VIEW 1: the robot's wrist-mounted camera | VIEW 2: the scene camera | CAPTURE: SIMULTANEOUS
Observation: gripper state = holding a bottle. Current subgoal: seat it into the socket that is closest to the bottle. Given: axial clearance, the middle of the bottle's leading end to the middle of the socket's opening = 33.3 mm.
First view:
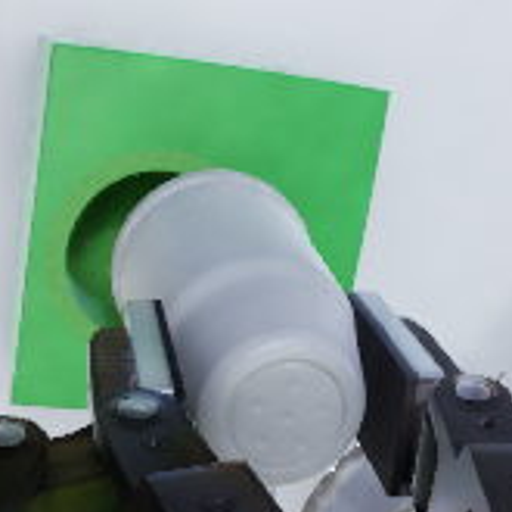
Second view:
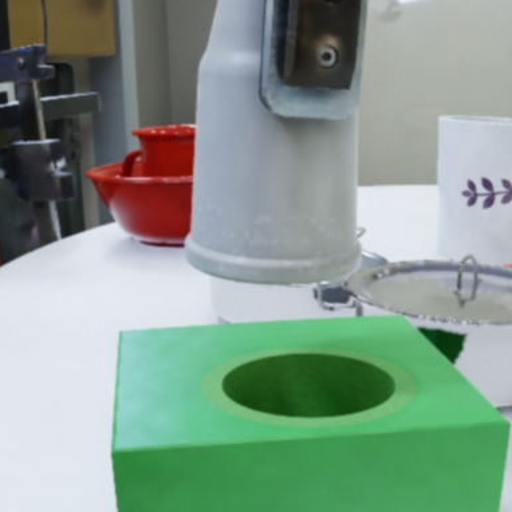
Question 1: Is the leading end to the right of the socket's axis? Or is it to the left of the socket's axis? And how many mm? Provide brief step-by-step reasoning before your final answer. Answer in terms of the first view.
Leading end at (211,267), socket at (154,258)
Gap along the axis ≈ 33.3 mm
Pushed straight in, it lands at (179,229)
Its miss has a component of 23.4 px right
Scale that way ≈ 3.74 px/mm
Offset = 23.4 / 3.74 = 6.3 mm
Final answer: 6.3 mm right
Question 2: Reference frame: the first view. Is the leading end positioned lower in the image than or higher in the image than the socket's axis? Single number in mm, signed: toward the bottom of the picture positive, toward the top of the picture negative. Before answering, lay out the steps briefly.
Leading end at (211,267), socket at (154,258)
Gap along the axis ≈ 33.3 mm
Pushed straight in, it lands at (179,229)
Its miss has a component of 28.9 px toward the top of the picture
Scale that way ≈ 3.72 px/mm
Offset = 28.9 / 3.72 = 7.8 mm
Final answer: -7.8
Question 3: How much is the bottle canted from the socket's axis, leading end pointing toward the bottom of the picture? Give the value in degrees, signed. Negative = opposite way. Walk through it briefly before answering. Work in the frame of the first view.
Leading end at (211,267)
50 mm back along its center line: (257,359)
If it were straight, that would be at (280,352)
The difference has a component of 7.2 px toward the bottom of the picture
At about 5.29 px/mm, that's 7.2 / 5.29 = 1.4 mm
Its tail end leans asin(1.4 / 50) = 2° that way, so its leading end points toward the top of the picture
Final answer: -2
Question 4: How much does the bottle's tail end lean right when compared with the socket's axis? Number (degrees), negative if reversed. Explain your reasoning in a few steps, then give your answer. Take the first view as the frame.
Leading end at (211,267)
50 mm back along its center line: (257,359)
If it were straight, that would be at (280,352)
The difference has a component of 22.3 px left
At about 5.33 px/mm, that's 22.3 / 5.33 = 4.2 mm
Its tail end leans asin(4.2 / 50) = 5° that way, so its leading end points right
Final answer: -5
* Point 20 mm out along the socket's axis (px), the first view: (170,282)
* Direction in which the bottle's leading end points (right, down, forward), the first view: [0.01, -0.33, 0.95]
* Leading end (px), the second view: (273,258)
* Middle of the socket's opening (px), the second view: (308,382)
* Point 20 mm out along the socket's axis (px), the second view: (308,311)
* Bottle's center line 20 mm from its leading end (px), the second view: (275,183)
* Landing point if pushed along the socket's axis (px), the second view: (274,377)
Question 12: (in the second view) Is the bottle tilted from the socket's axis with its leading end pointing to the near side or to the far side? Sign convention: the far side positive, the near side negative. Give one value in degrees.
4
